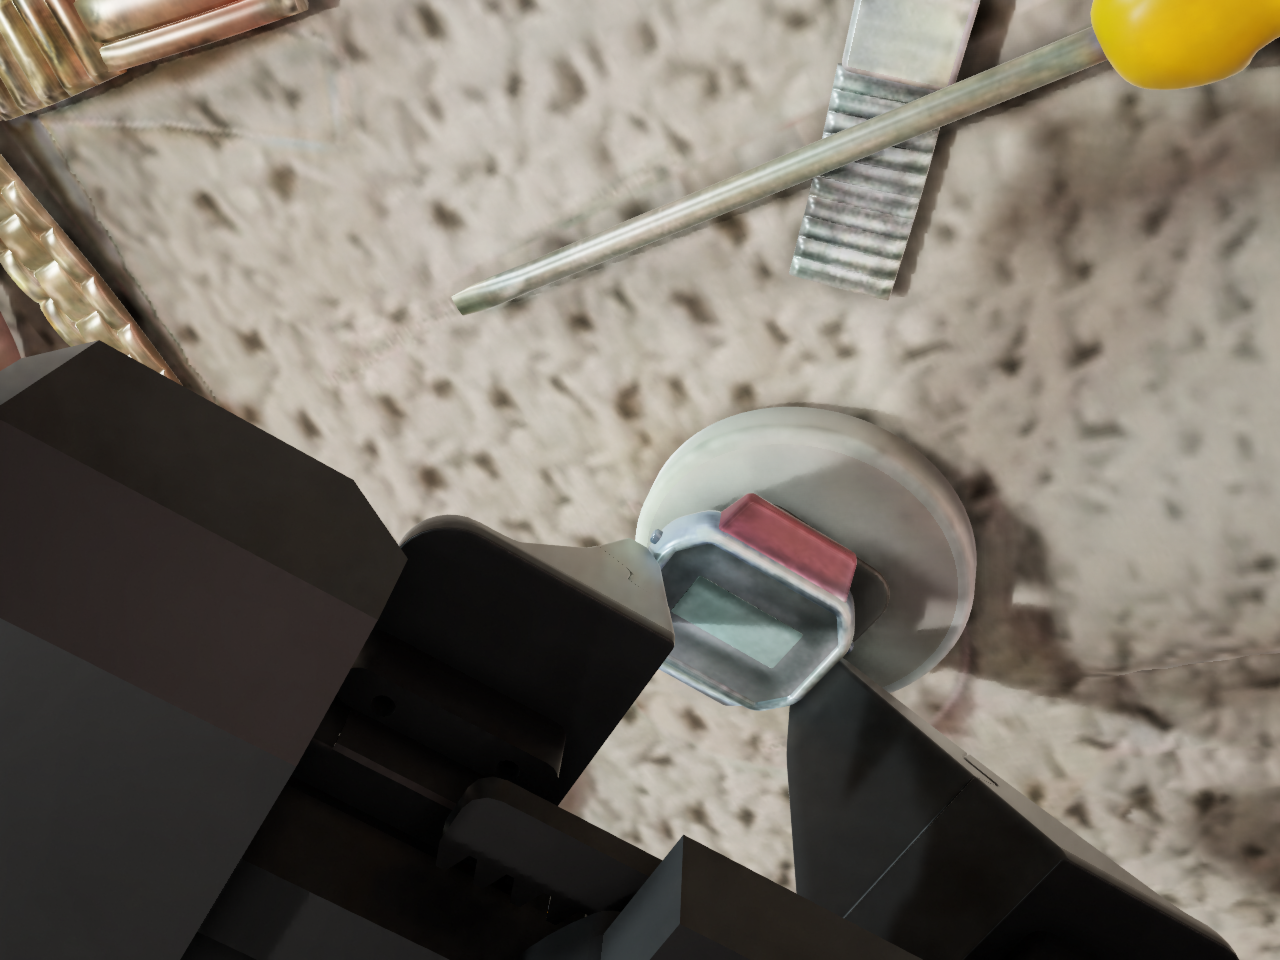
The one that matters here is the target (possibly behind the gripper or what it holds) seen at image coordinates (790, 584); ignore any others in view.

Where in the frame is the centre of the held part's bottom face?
x=738, y=599
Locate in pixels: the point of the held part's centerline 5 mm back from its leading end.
x=735, y=618
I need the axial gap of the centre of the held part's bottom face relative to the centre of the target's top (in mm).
5.2
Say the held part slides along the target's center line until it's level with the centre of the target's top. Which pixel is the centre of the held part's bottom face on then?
x=744, y=580
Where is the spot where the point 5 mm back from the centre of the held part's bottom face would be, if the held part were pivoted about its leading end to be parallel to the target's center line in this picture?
x=731, y=618
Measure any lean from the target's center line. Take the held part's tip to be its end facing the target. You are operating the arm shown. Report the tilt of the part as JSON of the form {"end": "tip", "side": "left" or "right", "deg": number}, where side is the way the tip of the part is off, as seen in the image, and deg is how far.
{"end": "tip", "side": "left", "deg": 6.6}
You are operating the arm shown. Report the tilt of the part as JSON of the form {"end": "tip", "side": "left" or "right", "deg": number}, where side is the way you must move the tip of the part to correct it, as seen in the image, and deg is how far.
{"end": "tip", "side": "right", "deg": 6.6}
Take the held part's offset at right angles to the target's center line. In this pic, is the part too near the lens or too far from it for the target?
Too far
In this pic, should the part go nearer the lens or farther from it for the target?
Nearer
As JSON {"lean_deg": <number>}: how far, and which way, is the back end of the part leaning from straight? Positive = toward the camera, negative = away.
{"lean_deg": 2.0}
